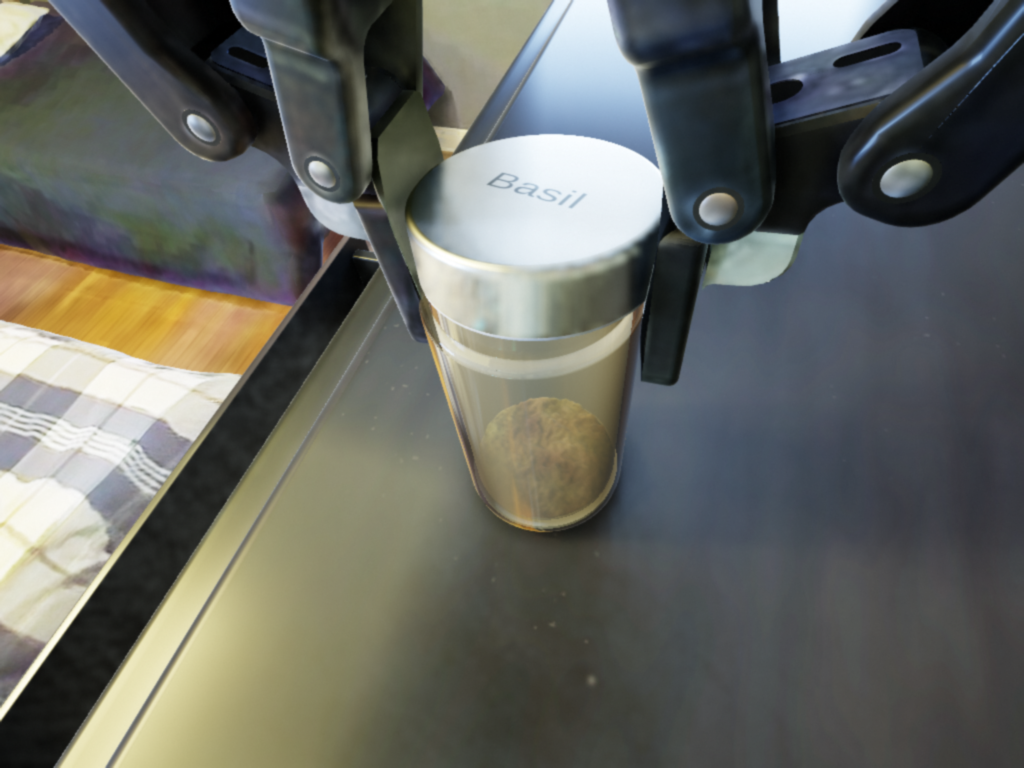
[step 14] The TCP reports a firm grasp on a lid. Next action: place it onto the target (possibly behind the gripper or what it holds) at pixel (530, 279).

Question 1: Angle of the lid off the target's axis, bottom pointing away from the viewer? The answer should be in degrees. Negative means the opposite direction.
-6.8

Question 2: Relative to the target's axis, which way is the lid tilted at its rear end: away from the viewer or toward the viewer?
Away

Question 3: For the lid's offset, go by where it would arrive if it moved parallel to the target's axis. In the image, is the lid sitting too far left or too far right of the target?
Right

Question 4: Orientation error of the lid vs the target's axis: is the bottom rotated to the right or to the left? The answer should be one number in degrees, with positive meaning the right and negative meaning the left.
-0.8

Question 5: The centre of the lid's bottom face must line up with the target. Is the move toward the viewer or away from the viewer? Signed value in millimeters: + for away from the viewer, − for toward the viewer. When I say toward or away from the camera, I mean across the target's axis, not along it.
-0.3

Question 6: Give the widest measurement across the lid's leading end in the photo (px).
243 px

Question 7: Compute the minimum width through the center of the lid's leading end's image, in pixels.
144 px

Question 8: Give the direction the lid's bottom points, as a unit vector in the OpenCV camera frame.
[0.07, 0.67, 0.73]

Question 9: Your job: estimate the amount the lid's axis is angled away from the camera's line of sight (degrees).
54.9°

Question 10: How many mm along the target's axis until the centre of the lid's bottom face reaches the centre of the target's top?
4.3 mm

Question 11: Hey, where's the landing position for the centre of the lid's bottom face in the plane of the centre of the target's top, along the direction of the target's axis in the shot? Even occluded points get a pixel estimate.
(539, 277)

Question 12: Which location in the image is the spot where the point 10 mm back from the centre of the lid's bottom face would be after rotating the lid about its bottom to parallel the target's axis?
(536, 214)
